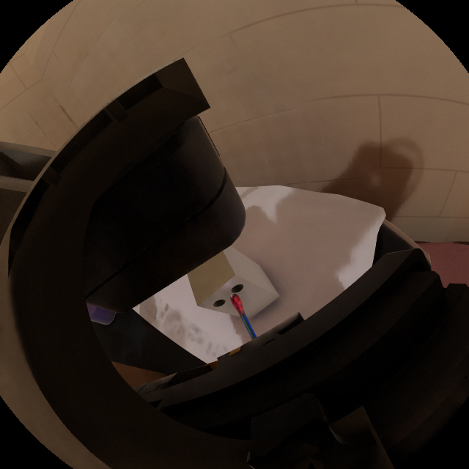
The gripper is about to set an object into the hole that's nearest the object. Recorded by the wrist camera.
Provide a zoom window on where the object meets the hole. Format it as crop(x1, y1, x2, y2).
crop(180, 260, 280, 360)
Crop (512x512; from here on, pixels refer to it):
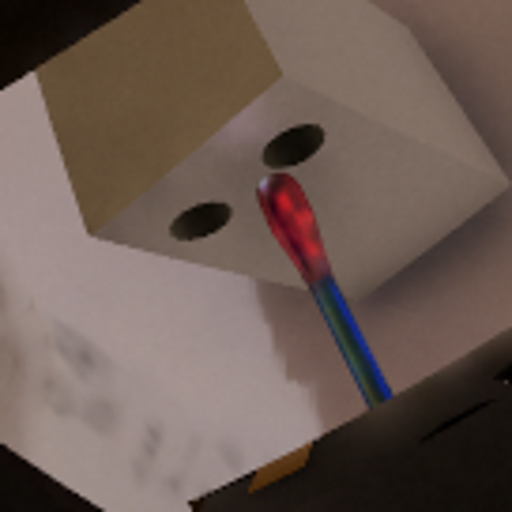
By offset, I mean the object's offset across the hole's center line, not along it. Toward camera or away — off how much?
3 mm toward the camera.
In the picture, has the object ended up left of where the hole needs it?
Yes
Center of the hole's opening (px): (293, 147)
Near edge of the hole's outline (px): (285, 130)
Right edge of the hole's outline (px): (325, 131)
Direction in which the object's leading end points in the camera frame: [-0.37, -0.58, 0.72]
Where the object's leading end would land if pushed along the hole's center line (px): (259, 153)
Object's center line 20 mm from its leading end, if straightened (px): (331, 298)
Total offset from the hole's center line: 5 mm
